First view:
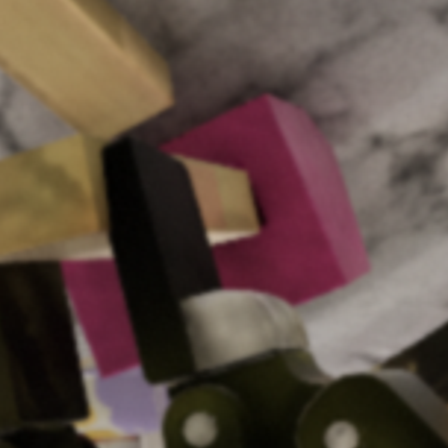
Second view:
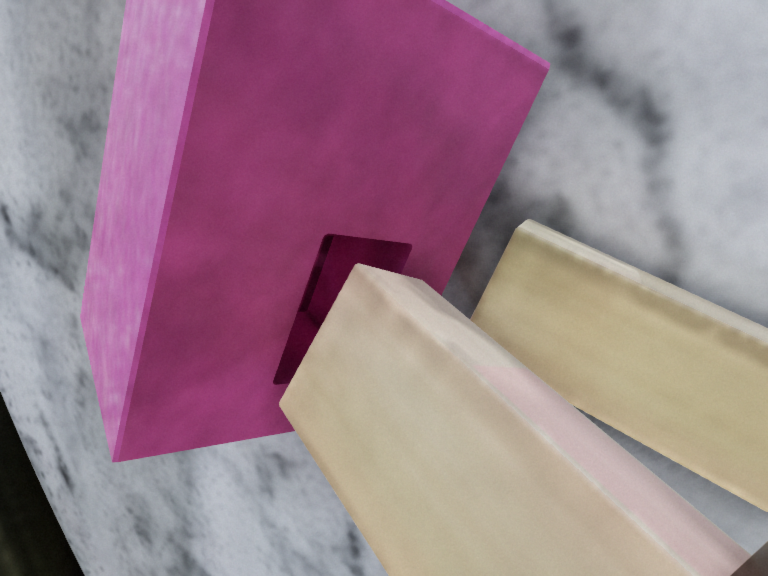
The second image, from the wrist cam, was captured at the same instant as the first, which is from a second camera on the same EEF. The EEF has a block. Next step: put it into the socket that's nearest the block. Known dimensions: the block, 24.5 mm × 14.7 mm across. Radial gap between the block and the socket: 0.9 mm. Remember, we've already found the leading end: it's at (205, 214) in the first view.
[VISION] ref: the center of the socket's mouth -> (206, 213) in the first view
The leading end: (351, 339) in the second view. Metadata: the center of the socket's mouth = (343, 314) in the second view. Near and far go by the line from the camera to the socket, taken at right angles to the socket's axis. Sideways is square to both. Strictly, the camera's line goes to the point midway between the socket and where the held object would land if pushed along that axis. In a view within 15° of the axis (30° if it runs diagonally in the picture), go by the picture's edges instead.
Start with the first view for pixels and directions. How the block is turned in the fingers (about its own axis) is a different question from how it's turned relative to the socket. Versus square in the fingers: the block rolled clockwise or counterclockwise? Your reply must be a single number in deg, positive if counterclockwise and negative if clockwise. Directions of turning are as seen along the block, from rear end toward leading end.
-7
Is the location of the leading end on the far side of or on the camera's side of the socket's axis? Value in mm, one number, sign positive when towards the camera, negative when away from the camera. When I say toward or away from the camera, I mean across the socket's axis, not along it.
2
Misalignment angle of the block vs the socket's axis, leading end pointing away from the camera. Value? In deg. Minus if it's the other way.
-1
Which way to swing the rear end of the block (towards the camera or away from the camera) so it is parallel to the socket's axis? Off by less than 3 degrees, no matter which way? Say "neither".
neither
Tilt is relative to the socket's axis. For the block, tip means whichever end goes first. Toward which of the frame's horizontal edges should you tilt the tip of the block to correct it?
Toward the top edge
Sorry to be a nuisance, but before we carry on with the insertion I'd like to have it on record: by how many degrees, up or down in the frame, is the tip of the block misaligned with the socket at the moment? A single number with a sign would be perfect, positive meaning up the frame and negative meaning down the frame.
-3°
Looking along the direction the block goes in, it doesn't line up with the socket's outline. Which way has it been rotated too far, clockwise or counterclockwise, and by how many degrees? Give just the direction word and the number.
clockwise 10
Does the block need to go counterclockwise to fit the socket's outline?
Yes
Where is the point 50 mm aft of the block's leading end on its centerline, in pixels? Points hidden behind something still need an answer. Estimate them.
(99, 206)
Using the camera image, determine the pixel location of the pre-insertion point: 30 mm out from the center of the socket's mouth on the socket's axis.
(154, 216)
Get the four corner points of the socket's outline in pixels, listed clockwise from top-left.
(148, 203), (240, 159), (267, 223), (172, 265)
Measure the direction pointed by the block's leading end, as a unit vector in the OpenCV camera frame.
[0.42, 0.07, 0.91]
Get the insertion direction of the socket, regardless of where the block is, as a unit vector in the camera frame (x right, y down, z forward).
[0.40, 0.02, 0.91]
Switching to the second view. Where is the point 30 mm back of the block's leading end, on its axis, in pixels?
(495, 501)
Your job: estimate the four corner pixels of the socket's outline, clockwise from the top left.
(324, 233), (413, 244), (356, 376), (271, 385)
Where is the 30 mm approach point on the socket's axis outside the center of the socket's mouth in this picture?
(468, 460)
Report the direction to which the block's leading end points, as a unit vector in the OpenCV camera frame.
[-0.57, -0.53, 0.63]
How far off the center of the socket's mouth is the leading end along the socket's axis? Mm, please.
5 mm
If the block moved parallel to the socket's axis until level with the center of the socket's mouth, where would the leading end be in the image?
(336, 321)
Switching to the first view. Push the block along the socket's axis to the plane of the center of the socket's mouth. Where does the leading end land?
(212, 213)
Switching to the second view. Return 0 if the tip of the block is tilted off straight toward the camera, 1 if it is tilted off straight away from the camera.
0
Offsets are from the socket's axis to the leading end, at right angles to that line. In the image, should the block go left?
No
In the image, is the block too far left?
Yes
